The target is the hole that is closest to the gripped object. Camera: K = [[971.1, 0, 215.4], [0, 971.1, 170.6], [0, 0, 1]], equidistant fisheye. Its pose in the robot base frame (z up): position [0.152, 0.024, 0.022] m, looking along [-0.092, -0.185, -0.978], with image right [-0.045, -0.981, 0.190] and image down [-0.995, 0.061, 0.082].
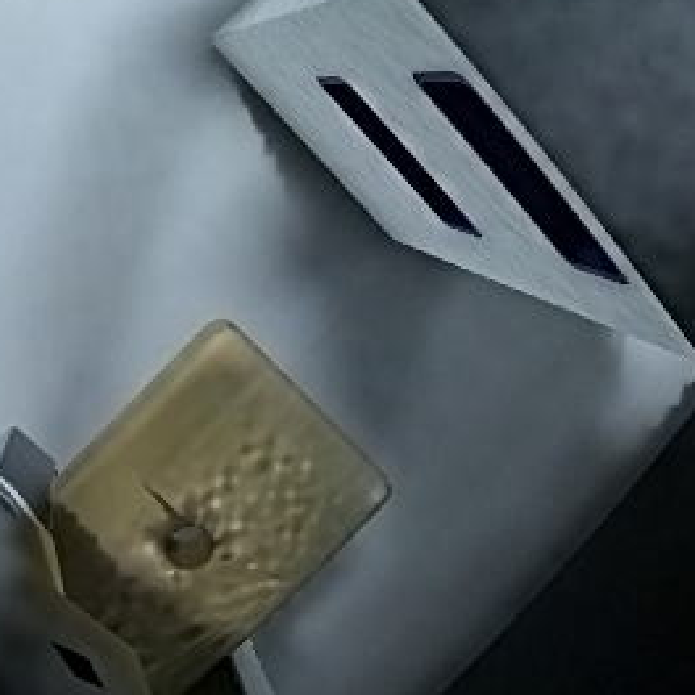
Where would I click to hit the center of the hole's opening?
x=522, y=179
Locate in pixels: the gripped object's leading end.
x=310, y=397
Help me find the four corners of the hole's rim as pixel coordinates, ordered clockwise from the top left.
x=417, y=82, x=466, y=81, x=624, y=278, x=565, y=259
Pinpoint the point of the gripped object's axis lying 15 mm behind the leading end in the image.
x=206, y=500
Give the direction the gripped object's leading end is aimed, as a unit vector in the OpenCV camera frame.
[0.71, -0.70, 0.09]
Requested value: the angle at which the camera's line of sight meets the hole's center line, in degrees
73
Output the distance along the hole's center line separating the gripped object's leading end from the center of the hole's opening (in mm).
30
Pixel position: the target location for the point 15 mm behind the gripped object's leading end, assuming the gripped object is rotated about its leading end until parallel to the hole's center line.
x=205, y=499
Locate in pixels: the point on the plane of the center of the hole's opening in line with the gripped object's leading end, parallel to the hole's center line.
x=511, y=187
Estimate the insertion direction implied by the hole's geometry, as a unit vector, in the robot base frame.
[0.66, -0.75, 0.00]
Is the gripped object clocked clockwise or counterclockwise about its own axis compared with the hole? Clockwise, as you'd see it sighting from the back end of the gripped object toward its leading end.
counterclockwise
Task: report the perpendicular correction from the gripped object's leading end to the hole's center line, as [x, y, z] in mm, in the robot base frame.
[1.4, 1.2, 4.5]
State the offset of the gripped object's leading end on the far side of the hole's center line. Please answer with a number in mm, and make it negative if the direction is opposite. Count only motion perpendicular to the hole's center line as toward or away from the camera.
5
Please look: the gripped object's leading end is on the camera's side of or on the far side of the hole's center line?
far side
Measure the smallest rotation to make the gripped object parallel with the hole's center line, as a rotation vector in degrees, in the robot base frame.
[-1, -1, 0]
